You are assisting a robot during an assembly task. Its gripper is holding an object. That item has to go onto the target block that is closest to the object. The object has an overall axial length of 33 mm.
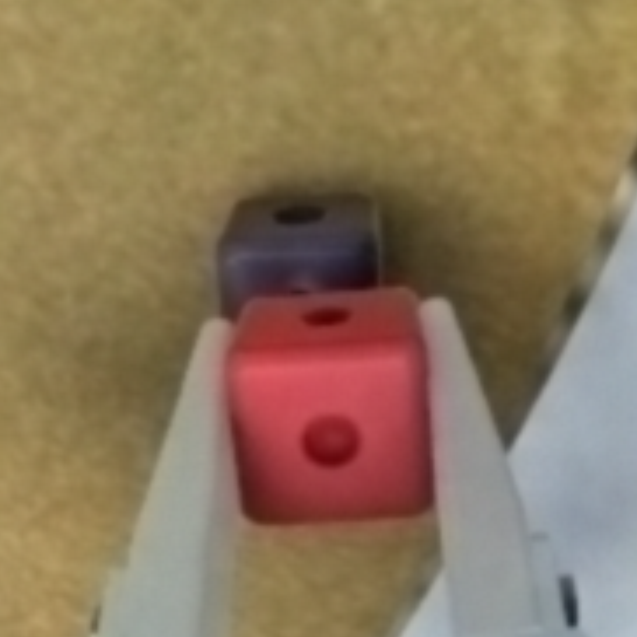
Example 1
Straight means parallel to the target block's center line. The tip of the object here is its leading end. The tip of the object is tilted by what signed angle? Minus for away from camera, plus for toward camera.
-7°
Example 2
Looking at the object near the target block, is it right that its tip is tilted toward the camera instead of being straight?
No
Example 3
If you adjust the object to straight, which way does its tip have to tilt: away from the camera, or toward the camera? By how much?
Toward the camera, 7 degrees
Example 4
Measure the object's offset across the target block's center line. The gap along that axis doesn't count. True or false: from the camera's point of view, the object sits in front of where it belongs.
False
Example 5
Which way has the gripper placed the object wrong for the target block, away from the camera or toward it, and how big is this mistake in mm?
Away from the camera, 2.7 mm.
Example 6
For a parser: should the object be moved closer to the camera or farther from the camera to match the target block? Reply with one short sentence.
It should be moved closer to the camera.
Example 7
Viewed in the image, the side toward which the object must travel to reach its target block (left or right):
Left
